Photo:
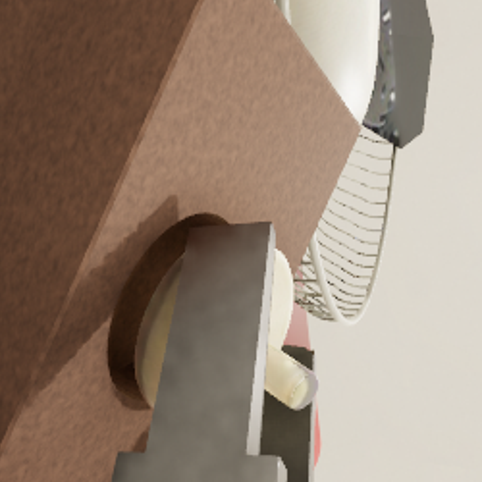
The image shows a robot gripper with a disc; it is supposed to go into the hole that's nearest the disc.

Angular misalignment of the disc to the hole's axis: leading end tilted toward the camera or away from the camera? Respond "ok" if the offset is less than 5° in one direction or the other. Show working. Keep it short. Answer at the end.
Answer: If it were straight, the disc would be seen about 61° from end-on
It's seen about 60° from end-on
Its back end leans 61 - 60 = 1° toward the camera, so its leading end points away from the camera
Answer: ok

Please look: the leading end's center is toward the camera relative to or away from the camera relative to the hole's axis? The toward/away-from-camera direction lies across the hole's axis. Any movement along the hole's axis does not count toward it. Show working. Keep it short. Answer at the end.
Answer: Leading end at (197, 321), hole at (179, 309)
Gap along the axis ≈ 1.9 mm
Pushed straight in, it lands at (190, 317)
Its miss has a component of 13.8 px away from the camera
Scale that way ≈ 2.39 px/mm
Offset = 13.8 / 2.39 = 5.8 mm
Answer: Away

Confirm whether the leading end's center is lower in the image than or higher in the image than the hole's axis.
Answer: Lower

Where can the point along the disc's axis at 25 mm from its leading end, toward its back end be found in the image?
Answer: (296, 369)

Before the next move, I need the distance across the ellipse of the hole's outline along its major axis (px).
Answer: 204 px

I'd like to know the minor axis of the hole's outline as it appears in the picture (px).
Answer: 105 px

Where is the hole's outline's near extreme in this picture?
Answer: (126, 281)

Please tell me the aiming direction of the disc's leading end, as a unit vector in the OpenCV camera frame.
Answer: [-0.78, -0.35, 0.51]

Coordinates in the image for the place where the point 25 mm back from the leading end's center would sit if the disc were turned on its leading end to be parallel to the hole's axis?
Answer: (296, 372)
